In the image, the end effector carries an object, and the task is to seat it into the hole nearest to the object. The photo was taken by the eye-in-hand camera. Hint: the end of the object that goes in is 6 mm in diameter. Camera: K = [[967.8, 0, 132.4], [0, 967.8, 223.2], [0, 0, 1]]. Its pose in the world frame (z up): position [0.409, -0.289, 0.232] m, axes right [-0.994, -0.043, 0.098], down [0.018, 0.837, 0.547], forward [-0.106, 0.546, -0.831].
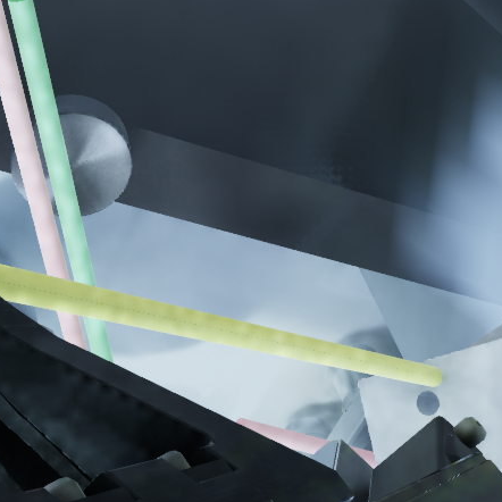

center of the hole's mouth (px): [427, 403]
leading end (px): [432, 376]
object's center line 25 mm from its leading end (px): [391, 367]
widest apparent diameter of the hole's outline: 25 px
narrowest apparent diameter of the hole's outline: 23 px
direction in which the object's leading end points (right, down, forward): [0.67, 0.21, 0.71]
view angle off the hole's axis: 25 degrees
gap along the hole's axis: 4.4 mm
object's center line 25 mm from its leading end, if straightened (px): [392, 369]
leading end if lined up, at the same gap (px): [421, 402]
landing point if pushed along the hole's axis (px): [439, 377]

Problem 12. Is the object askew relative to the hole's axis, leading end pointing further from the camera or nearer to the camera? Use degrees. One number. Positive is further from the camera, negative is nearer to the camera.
0

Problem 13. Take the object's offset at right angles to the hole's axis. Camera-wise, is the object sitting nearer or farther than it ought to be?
nearer

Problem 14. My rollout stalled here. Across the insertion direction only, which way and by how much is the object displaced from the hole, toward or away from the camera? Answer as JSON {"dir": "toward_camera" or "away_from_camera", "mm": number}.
{"dir": "toward_camera", "mm": 2.6}

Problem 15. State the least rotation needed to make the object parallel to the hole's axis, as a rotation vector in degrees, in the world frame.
[-1, -1, 0]

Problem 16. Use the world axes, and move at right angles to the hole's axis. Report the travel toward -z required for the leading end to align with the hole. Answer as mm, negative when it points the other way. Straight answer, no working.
-3.2

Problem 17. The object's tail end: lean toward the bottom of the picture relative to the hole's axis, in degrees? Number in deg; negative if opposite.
-1

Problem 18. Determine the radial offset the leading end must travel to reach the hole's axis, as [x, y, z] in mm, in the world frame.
[3.1, 7.0, 3.2]
